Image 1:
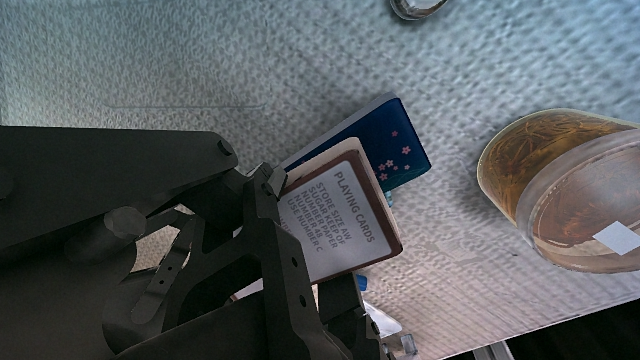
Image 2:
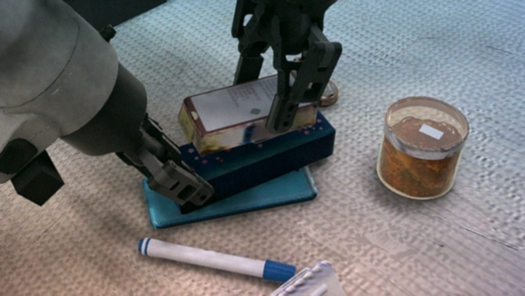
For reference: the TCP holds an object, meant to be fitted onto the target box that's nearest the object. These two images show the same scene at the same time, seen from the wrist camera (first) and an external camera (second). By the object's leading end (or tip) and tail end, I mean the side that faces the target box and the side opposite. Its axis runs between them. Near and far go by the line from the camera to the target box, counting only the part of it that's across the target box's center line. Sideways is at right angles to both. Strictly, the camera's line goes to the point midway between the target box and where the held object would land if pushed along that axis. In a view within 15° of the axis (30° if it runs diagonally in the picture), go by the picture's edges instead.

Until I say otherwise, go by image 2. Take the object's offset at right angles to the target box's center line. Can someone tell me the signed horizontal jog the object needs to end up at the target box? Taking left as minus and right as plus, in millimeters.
+1.2 mm
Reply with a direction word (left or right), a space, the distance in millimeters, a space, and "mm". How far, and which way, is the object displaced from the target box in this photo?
left 1.2 mm
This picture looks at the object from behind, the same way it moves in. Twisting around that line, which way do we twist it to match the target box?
Counterclockwise.
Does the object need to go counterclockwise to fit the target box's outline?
Yes
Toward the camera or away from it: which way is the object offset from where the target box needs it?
Toward
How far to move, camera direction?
2.1 mm away from the camera.
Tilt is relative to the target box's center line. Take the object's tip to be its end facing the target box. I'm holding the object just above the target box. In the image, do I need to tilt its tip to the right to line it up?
Yes
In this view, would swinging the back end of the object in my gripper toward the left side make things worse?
No
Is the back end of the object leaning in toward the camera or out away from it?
away
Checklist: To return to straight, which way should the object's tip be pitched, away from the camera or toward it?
The tip should be pitched 3° away from the camera.
